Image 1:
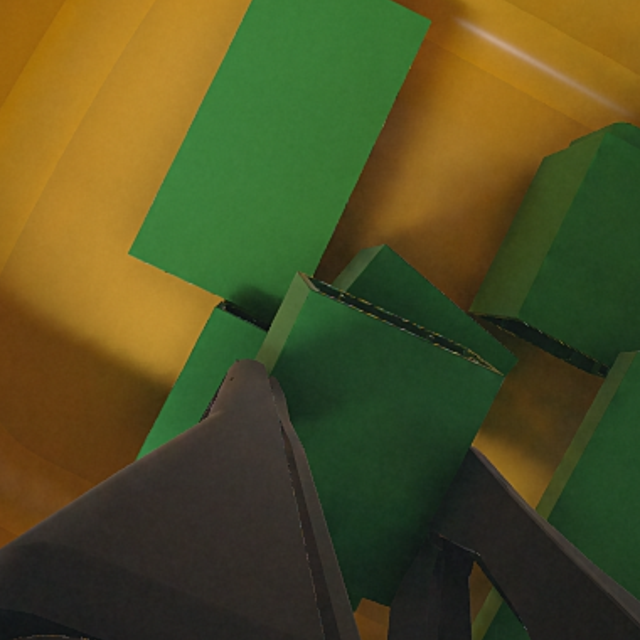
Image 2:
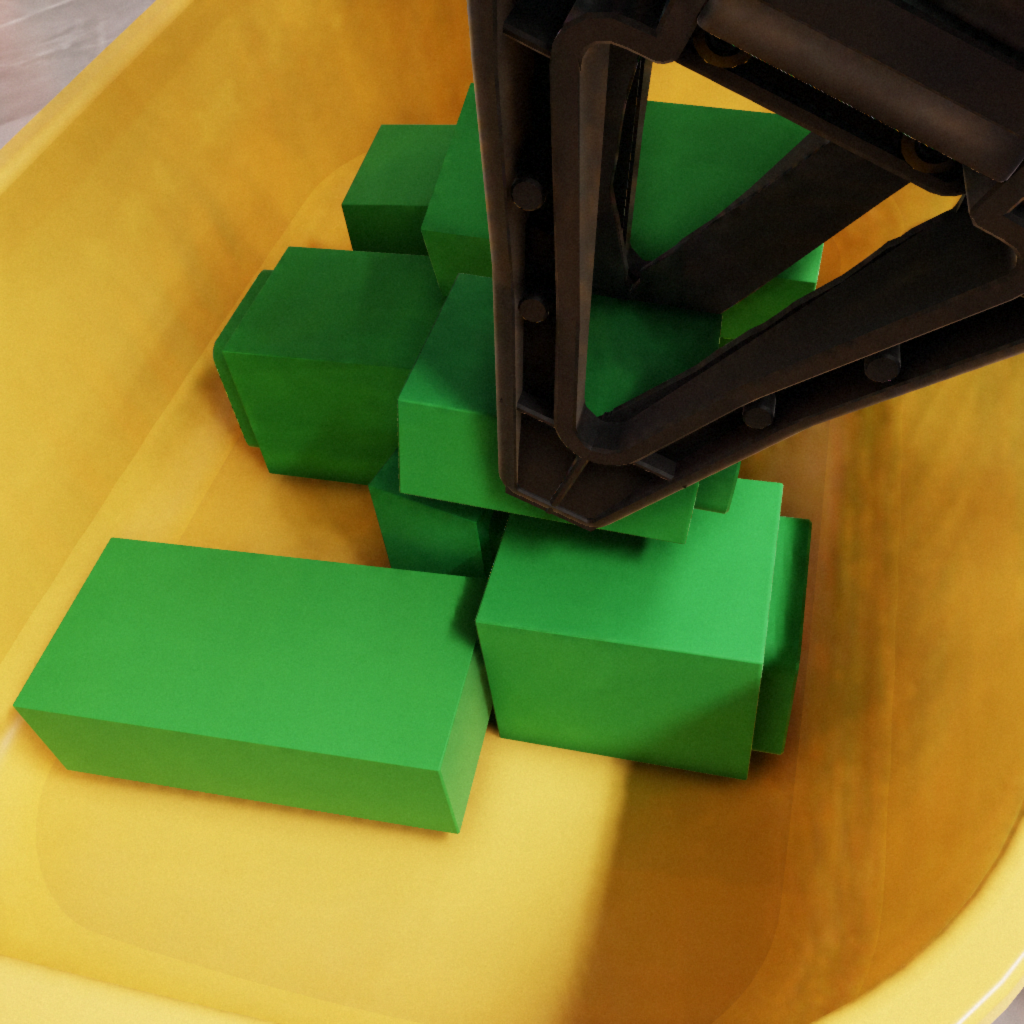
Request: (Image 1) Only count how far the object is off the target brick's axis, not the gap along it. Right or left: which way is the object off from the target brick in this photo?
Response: It's off to the right.
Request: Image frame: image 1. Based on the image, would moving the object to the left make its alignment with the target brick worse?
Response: No
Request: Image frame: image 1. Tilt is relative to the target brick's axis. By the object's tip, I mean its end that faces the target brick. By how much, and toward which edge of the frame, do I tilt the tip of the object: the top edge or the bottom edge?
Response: 10° toward the bottom edge
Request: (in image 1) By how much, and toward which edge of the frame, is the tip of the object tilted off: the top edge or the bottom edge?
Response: 10° toward the top edge
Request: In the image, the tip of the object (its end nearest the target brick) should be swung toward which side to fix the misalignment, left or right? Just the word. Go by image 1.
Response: right
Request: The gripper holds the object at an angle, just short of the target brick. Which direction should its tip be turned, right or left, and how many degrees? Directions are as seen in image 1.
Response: Right, 4 degrees
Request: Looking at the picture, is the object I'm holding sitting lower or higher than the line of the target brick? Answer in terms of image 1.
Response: higher
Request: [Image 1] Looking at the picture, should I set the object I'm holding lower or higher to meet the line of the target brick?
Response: lower
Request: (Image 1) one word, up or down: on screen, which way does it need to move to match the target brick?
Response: down
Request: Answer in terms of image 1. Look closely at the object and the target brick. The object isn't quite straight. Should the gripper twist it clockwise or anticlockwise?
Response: clockwise
